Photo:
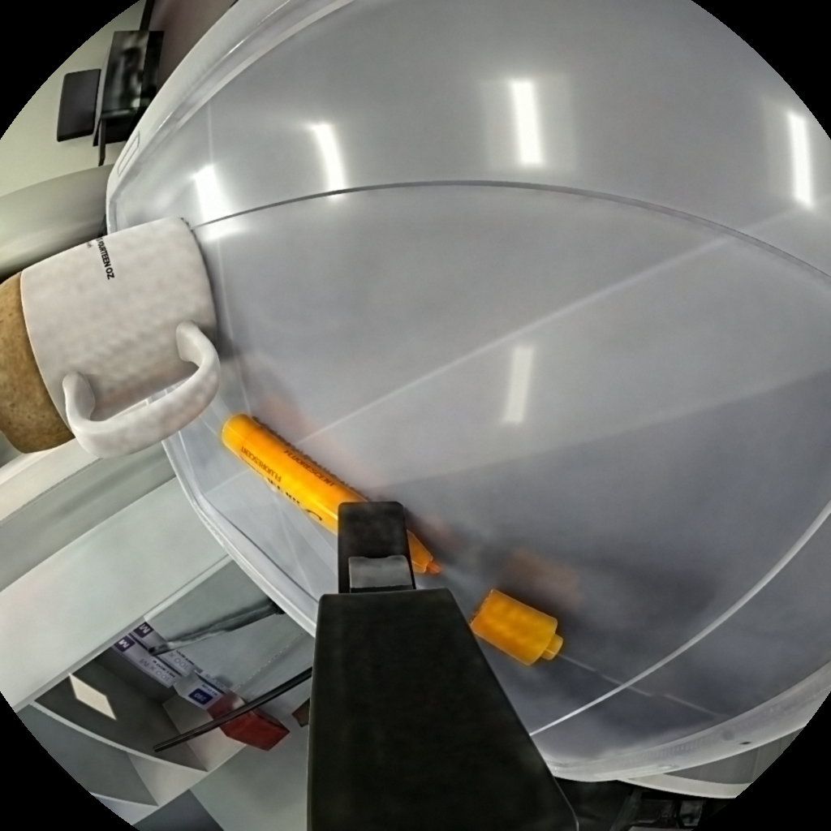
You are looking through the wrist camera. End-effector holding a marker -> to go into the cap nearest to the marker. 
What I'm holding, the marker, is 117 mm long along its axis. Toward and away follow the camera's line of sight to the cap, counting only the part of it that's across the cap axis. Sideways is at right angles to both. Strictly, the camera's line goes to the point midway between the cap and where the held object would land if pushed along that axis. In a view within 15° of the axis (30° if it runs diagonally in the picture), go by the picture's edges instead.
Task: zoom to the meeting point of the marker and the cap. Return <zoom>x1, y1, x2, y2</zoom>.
<zoom>400, 530, 540, 670</zoom>
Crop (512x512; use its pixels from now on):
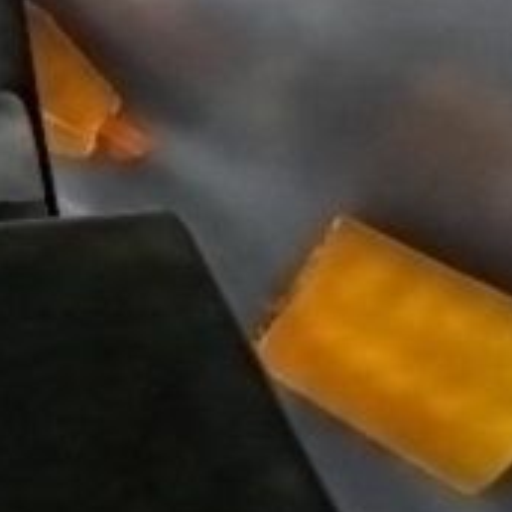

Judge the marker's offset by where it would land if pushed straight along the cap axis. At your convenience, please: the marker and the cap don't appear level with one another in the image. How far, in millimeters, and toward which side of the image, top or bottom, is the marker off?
Toward the top, 3.7 mm

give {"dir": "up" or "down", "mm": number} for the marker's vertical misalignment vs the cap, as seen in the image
{"dir": "up", "mm": 3.7}

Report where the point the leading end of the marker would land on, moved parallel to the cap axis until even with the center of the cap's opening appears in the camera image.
(316, 253)

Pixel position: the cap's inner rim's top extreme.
(334, 224)

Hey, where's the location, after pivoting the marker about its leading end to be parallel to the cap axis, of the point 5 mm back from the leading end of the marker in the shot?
(103, 125)

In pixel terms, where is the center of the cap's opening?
(294, 286)

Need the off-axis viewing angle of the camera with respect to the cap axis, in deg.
87°

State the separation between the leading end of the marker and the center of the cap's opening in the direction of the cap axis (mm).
18.4 mm

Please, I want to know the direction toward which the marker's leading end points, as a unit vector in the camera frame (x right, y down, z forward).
[0.83, 0.40, -0.39]

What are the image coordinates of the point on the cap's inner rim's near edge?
(296, 289)

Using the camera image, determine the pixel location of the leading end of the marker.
(147, 153)

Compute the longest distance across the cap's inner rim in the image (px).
147 px

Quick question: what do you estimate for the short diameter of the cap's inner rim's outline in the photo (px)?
7 px

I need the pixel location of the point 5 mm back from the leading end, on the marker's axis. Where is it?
(102, 126)

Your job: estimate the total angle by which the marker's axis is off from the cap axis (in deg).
2°
